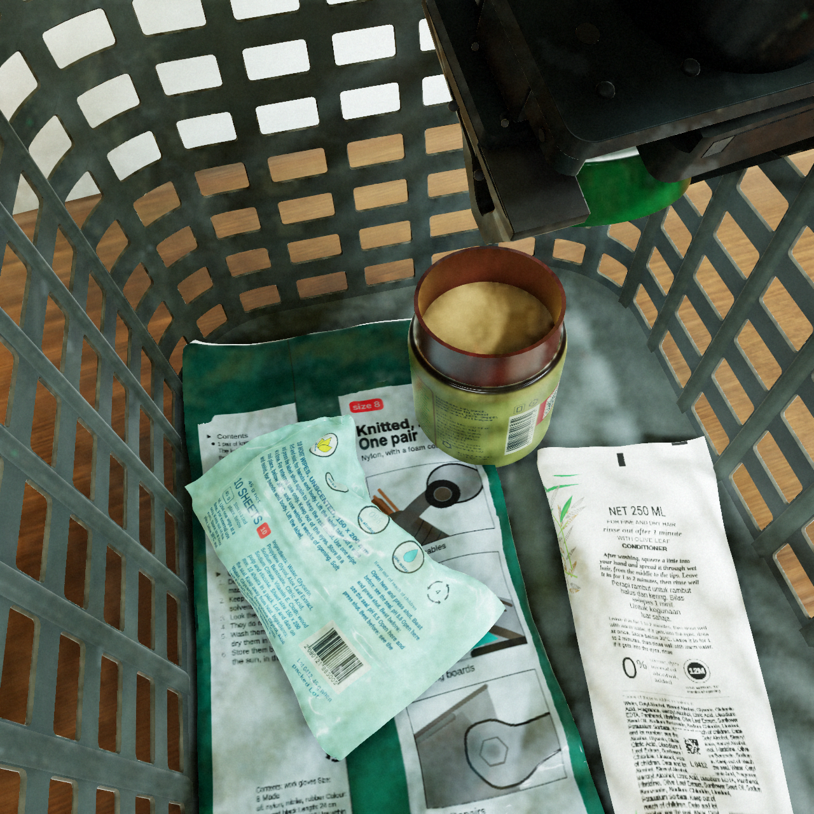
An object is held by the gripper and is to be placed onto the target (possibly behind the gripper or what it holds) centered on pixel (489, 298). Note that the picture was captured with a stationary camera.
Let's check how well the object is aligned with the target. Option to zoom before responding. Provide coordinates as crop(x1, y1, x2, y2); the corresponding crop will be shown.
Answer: crop(334, 0, 814, 480)
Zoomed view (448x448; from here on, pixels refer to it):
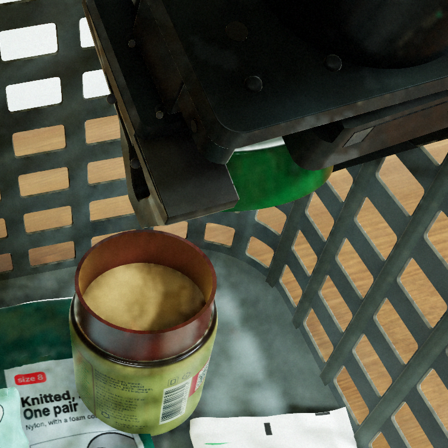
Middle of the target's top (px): [145, 278]
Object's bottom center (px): [235, 166]
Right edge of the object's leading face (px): [333, 162]
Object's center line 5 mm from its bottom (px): [235, 153]
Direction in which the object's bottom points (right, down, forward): [0.14, 0.74, 0.66]

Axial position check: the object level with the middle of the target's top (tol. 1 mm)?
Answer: No
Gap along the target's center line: 0.0494 m
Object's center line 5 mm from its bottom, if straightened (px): [237, 155]
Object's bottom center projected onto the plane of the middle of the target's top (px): [216, 264]

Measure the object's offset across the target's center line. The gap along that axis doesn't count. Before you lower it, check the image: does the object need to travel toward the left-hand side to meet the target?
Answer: Yes

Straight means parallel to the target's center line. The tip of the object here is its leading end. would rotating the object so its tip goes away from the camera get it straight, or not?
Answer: yes

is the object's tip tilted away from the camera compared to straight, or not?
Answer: no

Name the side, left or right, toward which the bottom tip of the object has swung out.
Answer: right

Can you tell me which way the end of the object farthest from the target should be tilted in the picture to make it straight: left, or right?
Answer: Right

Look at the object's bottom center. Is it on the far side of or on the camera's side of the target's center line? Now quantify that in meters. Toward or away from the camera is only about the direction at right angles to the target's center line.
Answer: Far side, 0.0124 m

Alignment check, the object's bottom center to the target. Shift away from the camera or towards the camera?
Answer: Towards
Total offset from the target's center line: 0.0313 m
